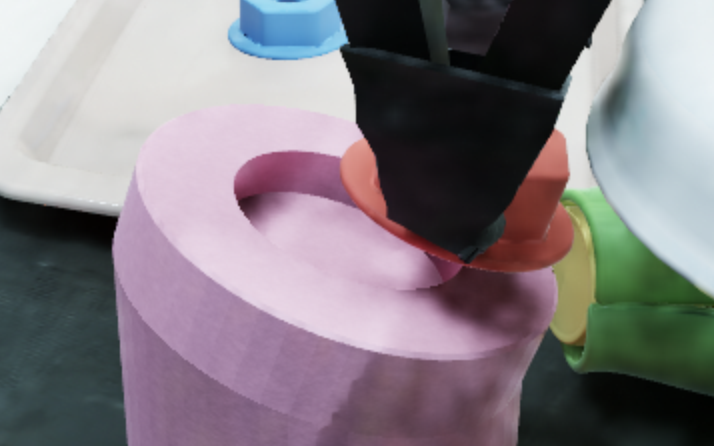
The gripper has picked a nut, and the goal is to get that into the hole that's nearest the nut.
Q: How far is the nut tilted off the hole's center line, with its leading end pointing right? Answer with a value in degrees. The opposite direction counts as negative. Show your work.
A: Leading end at (453, 204)
10 mm back along its center line: (477, 145)
If it were straight, that would be at (479, 145)
The difference has a component of 1.9 px left
At about 7.28 px/mm, that's 1.9 / 7.28 = 0.3 mm
Its rear end leans asin(0.3 / 10) = 2° that way, so its leading end points right
Answer: 2
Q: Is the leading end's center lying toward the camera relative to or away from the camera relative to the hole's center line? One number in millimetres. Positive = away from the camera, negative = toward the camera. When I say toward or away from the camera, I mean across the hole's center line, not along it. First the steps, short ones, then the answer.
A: Leading end at (453, 204), hole at (349, 215)
Gap along the axis ≈ 8.2 mm
Pushed straight in, it lands at (433, 250)
Its miss has a component of 0.4 px toward the camera
Scale that way ≈ 3.23 px/mm
Offset = 0.4 / 3.23 = 0.1 mm
Answer: -0.1
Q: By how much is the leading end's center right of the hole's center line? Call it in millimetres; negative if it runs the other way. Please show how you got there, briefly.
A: Leading end at (453, 204), hole at (349, 215)
Gap along the axis ≈ 8.2 mm
Pushed straight in, it lands at (433, 250)
Its miss has a component of 91.8 px right
Scale that way ≈ 6.92 px/mm
Offset = 91.8 / 6.92 = 13.3 mm
Answer: 13.3
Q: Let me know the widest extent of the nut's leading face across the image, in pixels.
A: 246
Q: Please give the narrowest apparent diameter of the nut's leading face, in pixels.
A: 107
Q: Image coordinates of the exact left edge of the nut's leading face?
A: (340, 162)
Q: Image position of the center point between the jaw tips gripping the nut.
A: (470, 199)
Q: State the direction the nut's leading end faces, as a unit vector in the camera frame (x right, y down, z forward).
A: [-0.23, 0.85, 0.48]
